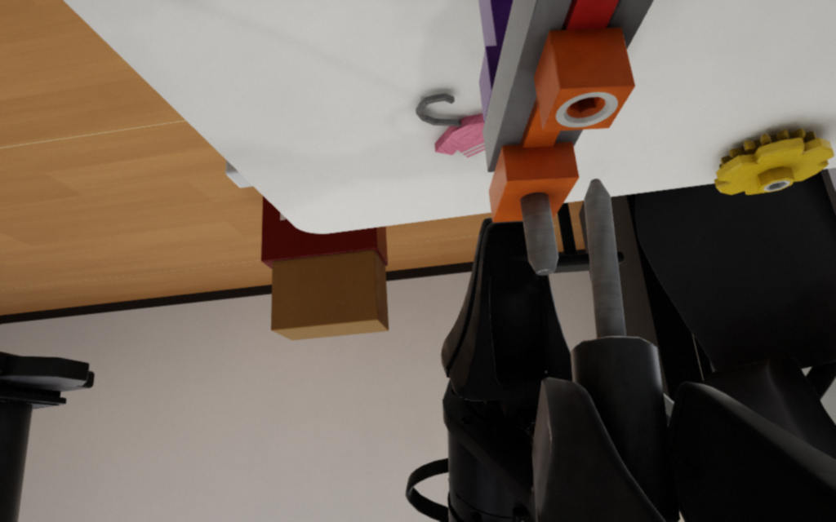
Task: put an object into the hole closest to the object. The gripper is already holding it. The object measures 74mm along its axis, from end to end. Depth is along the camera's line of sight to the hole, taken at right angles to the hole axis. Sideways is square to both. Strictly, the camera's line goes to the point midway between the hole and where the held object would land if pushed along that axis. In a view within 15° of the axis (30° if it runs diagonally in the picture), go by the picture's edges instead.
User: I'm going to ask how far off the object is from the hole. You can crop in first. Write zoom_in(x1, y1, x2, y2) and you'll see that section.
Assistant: zoom_in(430, 50, 740, 360)
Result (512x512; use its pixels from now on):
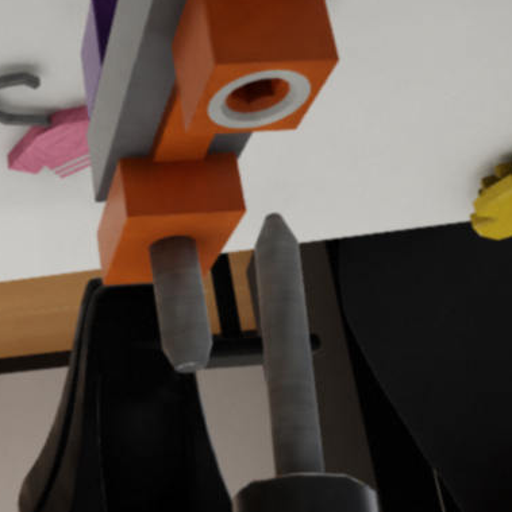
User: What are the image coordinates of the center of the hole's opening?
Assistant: (258,100)
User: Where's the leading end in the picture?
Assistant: (273,215)
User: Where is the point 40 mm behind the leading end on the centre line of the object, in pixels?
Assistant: (301,487)
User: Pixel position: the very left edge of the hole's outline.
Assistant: (223,109)
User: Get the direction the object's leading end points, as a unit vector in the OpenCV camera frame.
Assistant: [0.03, -0.93, 0.38]
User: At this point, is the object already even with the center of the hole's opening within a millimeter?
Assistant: no
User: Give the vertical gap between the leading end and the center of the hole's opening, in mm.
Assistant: 19.0 mm
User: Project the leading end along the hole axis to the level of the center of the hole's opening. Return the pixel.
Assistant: (251,103)
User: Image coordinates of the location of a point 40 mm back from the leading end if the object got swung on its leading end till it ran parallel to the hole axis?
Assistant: (326,490)
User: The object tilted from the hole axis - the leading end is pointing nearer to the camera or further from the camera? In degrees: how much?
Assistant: further, 5°
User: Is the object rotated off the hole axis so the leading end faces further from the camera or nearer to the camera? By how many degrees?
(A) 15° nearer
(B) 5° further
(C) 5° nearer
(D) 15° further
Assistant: B
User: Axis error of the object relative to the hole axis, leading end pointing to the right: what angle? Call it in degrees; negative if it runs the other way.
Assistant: +4
